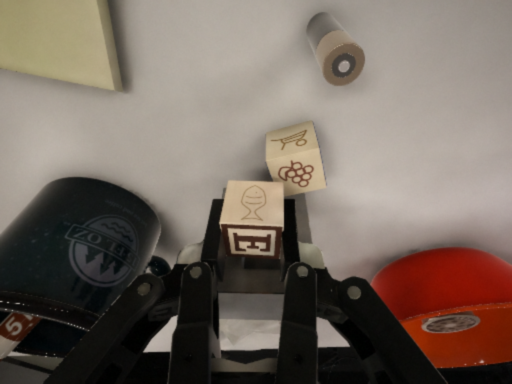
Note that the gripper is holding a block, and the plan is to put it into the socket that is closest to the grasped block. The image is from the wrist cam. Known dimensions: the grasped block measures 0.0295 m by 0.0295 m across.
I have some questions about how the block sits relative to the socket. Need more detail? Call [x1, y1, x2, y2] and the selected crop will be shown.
[180, 150, 330, 300]
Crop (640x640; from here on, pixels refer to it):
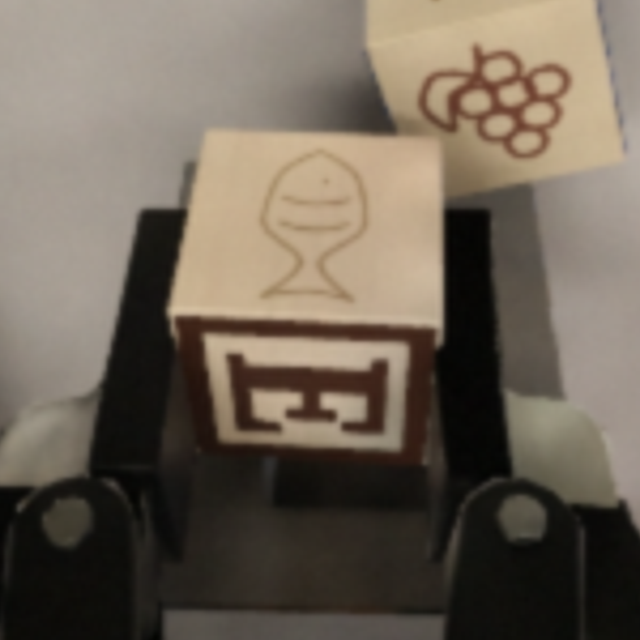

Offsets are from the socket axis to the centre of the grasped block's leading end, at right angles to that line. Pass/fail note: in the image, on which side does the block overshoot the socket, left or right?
Left

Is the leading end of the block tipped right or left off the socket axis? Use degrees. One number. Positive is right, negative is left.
-1

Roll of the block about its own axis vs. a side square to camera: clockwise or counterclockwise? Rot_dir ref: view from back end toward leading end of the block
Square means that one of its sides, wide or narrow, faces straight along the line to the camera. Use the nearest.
clockwise
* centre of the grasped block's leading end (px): (318, 364)
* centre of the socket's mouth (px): (377, 409)
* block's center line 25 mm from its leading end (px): (315, 242)
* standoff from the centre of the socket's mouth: 11 mm
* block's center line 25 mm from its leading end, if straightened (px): (312, 238)
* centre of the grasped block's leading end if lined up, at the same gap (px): (378, 361)
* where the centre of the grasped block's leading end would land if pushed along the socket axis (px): (320, 412)
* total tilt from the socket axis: 1°
